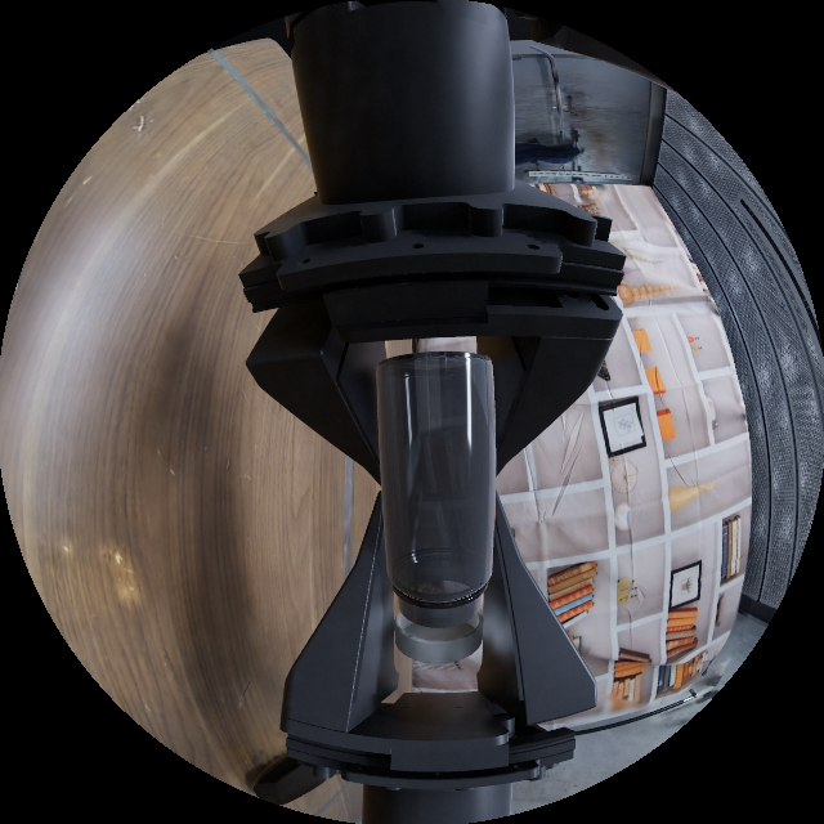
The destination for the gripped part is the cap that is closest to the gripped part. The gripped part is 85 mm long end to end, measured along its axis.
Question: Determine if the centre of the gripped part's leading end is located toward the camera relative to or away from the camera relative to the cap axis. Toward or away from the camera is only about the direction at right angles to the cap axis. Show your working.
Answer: Leading end at [439, 601], cap at [438, 618]
Gap along the axis ≈ 11.6 mm
Pushed straight in, it lands at [439, 626]
Its miss has a component of 8.2 px toward the camera
Scale that way ≈ 1.23 px/mm
Offset = 8.2 / 1.23 = 6.7 mm
Final answer: toward
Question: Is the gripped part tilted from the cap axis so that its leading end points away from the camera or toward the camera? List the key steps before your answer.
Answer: If it were straight, the gripped part would be seen about 63° from end-on
It's seen about 52° from end-on
Its tail end leans 63 - 52 = 11° toward the camera, so its leading end points away from the camera
Final answer: away
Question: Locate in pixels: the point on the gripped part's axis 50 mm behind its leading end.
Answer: [438, 473]
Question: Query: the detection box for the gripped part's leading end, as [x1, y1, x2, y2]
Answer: [398, 580, 481, 628]
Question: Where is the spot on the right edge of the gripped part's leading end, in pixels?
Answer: [480, 599]
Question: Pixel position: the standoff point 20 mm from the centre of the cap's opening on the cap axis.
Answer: [438, 575]
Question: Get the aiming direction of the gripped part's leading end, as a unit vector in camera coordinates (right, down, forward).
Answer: [0.04, 1.00, 0.00]
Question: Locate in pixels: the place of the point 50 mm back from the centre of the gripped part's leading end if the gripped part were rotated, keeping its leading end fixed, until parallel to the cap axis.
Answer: [438, 470]
